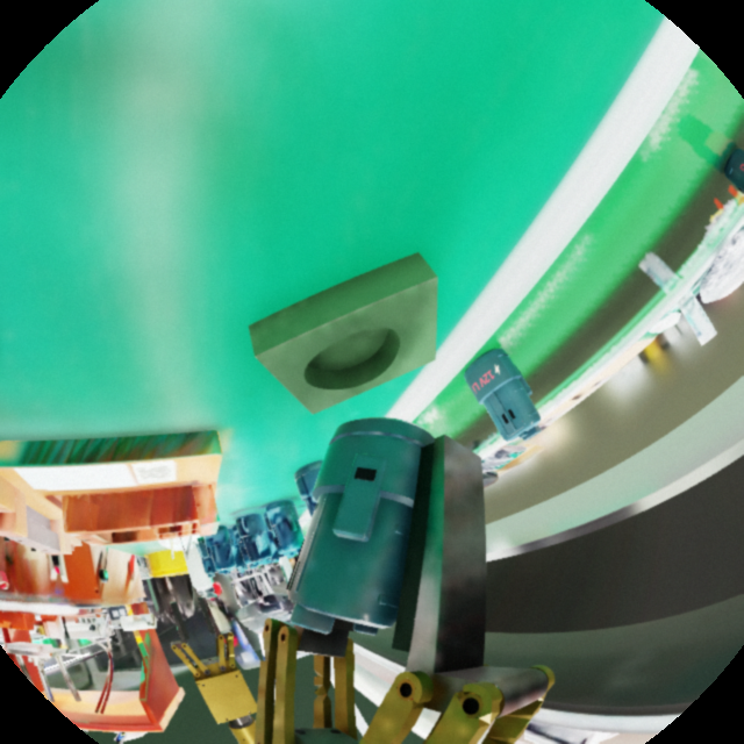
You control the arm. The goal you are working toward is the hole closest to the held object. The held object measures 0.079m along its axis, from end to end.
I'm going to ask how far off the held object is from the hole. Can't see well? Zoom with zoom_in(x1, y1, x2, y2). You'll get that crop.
zoom_in(150, 170, 600, 620)
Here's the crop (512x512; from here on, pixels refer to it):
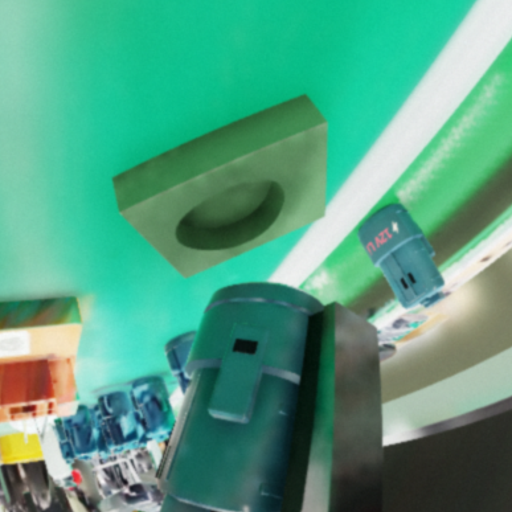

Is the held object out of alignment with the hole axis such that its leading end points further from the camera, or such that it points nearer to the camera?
further

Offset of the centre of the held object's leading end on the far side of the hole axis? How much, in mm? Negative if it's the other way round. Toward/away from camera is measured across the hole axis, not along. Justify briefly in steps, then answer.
Leading end at (271, 311), hole at (233, 219)
Gap along the axis ≈ 40.6 mm
Pushed straight in, it lands at (232, 223)
Its miss has a component of 3.3 px further from the camera
Scale that way ≈ 1.2 px/mm
Offset = 3.3 / 1.2 = 2.8 mm
Answer: 2.8

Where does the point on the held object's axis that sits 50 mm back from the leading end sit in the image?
(237, 442)

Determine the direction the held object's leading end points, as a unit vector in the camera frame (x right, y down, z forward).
[0.23, -0.68, 0.69]

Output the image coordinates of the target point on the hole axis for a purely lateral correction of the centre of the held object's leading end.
(273, 308)
